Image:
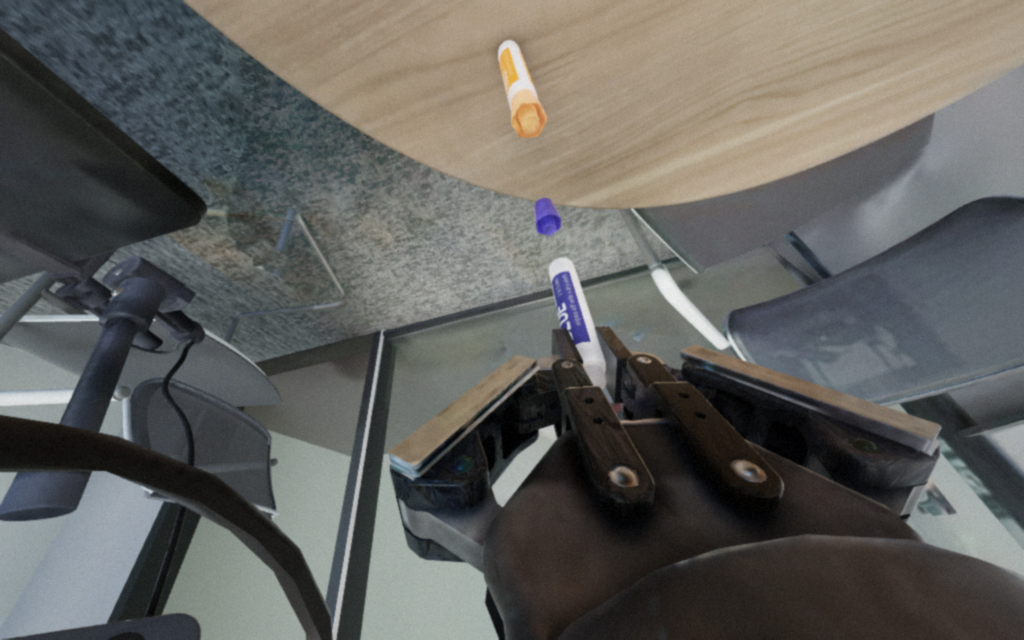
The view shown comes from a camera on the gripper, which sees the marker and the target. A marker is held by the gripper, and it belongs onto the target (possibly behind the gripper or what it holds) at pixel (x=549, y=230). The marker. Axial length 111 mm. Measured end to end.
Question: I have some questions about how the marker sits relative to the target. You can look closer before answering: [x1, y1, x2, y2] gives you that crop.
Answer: [480, 200, 610, 330]
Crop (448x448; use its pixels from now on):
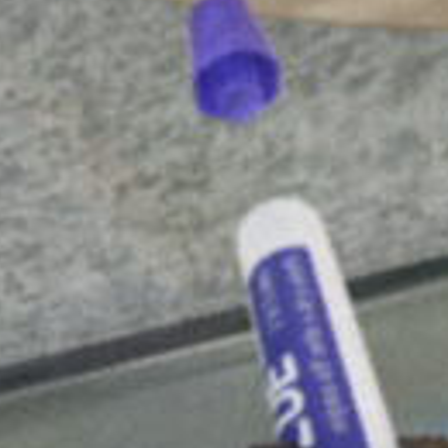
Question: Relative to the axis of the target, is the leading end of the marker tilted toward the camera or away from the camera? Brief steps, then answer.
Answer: If it were straight, the marker would be seen about 47° from end-on
It's seen about 33° from end-on
Its back end leans 47 - 33 = 14° toward the camera, so its leading end points away from the camera
Answer: Away
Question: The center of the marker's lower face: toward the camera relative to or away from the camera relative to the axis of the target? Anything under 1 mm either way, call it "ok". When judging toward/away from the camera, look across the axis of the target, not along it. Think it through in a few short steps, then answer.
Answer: Leading end at (279, 236), target at (241, 103)
Gap along the axis ≈ 33.9 mm
Pushed straight on, it lands at (249, 124)
Its miss has a component of 21.8 px away from the camera
Scale that way ≈ 3.66 px/mm
Offset = 21.8 / 3.66 = 6.0 mm
Answer: Away
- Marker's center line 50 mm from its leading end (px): (323, 398)
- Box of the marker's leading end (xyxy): [236, 198, 323, 272]
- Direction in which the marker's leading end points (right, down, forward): [-0.03, -0.65, 0.76]
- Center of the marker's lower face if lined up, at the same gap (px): (271, 216)
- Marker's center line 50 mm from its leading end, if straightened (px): (336, 444)
